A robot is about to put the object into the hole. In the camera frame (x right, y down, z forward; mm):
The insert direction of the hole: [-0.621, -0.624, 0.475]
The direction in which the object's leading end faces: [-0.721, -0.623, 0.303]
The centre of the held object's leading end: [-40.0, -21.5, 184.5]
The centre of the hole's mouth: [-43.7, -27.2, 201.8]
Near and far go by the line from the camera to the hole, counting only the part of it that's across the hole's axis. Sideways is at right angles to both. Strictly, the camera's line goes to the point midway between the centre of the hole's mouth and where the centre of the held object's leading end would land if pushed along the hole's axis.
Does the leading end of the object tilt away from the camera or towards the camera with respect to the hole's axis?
Towards

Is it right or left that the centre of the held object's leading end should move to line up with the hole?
Right

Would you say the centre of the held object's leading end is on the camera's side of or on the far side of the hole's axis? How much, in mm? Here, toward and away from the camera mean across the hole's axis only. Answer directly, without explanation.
Camera's side, 11.9 mm

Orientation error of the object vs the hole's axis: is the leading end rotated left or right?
Left
